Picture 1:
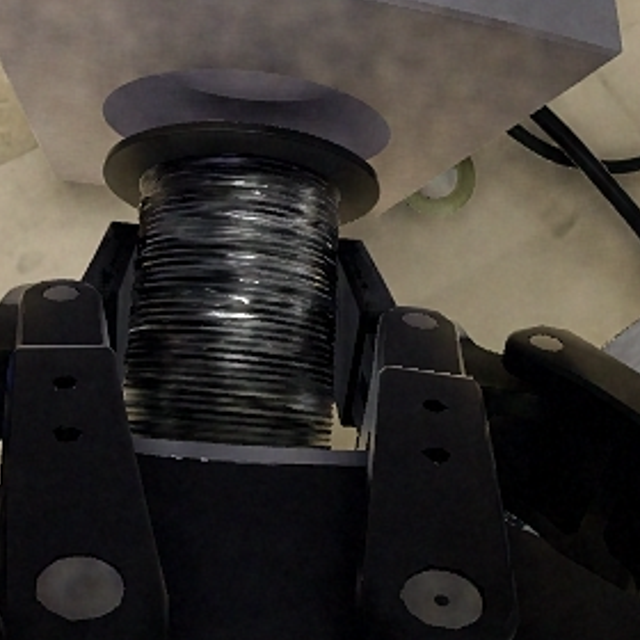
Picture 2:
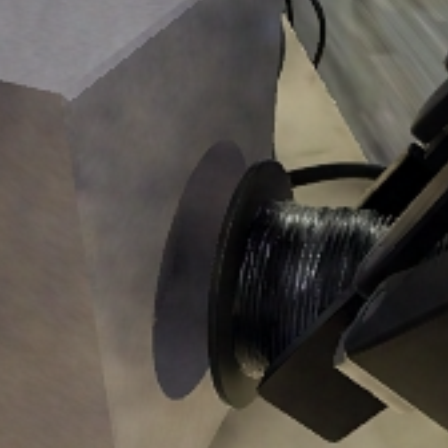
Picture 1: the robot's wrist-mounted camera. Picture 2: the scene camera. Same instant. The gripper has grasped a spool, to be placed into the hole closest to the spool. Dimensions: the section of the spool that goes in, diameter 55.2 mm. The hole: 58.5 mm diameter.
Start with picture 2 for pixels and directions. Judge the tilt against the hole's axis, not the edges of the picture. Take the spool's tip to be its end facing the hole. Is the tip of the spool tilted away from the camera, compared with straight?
Yes
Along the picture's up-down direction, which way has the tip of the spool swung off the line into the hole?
Downward
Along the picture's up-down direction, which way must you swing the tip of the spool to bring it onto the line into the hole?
Upward
